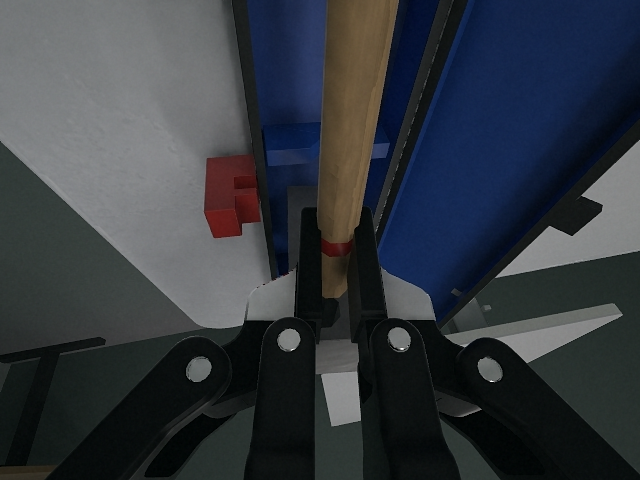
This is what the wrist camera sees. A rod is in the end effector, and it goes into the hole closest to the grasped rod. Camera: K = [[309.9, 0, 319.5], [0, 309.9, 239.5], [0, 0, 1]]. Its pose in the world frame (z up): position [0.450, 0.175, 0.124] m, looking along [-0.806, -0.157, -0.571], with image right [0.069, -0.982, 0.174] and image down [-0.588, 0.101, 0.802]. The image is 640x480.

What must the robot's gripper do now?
Swing the rod's tail end 3.0° to the right and 8.0° toward the viewer, pivoting on its leading end. Move the rod 1.5 mm to the left and 4.3 mm toward the viewer. Then push it straight in.
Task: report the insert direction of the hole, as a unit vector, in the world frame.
[-1.00, 0.00, 0.00]
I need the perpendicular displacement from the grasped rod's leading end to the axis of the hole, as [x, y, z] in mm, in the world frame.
[0.0, 2.9, 3.5]
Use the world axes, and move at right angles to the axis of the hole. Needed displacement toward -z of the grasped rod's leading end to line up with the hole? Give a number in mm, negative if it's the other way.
-3.5
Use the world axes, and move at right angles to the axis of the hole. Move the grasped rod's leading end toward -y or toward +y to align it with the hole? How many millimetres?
2.9 mm +y
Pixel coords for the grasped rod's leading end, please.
[330, 285]
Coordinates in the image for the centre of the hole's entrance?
[321, 309]
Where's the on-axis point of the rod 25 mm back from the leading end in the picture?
[335, 238]
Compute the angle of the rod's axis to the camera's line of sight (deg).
36.5
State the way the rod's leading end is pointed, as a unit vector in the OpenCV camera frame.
[-0.04, 0.70, 0.71]
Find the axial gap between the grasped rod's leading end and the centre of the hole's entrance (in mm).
13.4
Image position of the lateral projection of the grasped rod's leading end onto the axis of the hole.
[324, 295]
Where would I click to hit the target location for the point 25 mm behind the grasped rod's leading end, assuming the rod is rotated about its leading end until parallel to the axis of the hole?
[338, 247]
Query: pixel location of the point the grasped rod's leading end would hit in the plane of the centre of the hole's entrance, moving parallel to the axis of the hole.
[327, 300]
